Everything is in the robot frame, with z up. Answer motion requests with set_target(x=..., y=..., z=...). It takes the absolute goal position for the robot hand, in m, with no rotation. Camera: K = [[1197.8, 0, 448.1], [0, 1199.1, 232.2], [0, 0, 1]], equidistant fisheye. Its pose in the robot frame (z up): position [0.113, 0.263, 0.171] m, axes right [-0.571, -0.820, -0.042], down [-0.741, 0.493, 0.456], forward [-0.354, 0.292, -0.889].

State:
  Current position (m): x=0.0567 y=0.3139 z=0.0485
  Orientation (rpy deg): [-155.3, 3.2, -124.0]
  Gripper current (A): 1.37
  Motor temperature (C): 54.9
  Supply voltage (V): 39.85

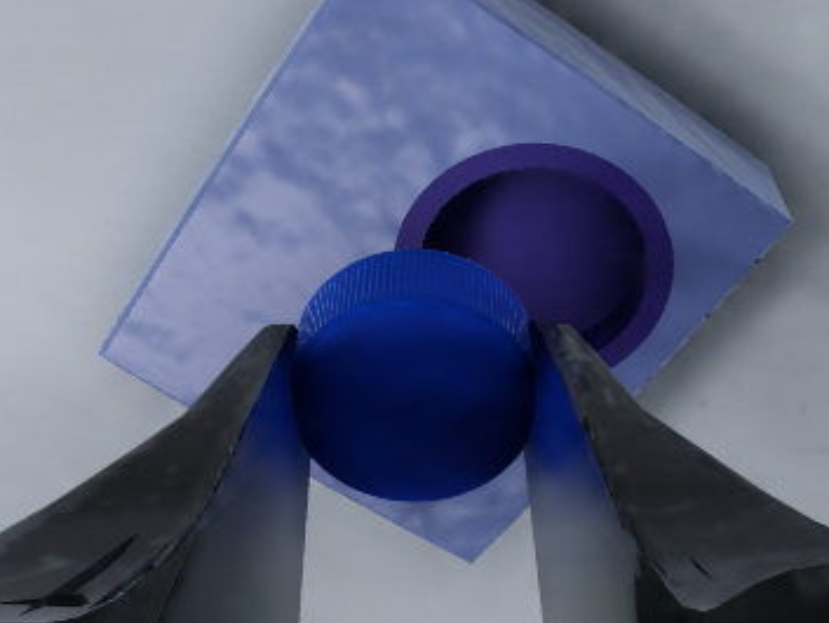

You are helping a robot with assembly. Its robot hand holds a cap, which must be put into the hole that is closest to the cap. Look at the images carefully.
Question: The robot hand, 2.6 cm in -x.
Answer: set_target(x=0.0307, y=0.3139, z=0.0485)
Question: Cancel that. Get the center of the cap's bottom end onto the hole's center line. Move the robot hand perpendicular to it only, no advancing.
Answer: set_target(x=0.0472, y=0.3015, z=0.0485)
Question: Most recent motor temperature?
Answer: 54.9 C
